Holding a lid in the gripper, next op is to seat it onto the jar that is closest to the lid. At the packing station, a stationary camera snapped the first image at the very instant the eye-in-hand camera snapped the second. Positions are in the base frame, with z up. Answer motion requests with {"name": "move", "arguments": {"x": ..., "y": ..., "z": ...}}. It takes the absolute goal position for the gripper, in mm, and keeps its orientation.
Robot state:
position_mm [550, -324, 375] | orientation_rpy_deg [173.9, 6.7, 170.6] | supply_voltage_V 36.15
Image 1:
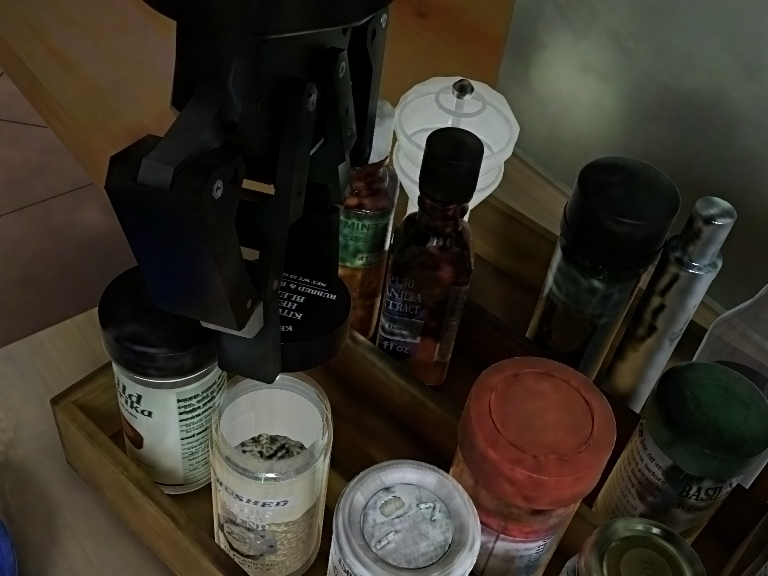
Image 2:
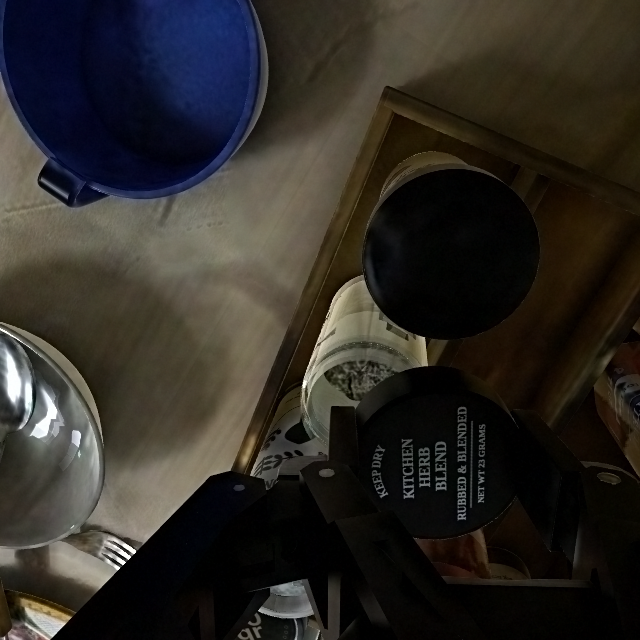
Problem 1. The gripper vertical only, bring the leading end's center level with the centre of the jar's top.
{"name": "move", "arguments": {"x": 550, "y": -324, "z": 351}}
